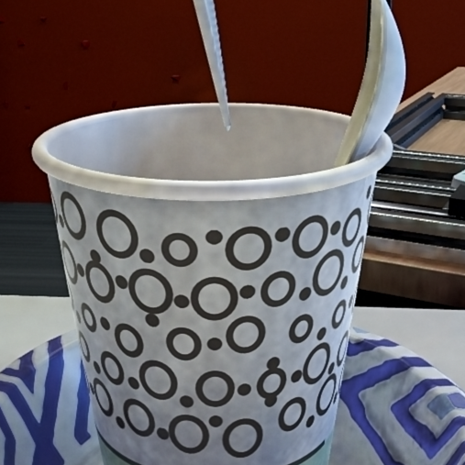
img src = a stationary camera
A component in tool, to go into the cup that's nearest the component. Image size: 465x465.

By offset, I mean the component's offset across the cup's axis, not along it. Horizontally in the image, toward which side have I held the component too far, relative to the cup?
The right.
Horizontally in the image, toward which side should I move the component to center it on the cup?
The left.
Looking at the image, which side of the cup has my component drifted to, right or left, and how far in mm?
Right, 4.8 mm
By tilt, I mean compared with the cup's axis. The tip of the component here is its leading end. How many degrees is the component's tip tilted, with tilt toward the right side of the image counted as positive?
12°
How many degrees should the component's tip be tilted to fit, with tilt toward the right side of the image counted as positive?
-12°
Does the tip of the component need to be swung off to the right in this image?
No.
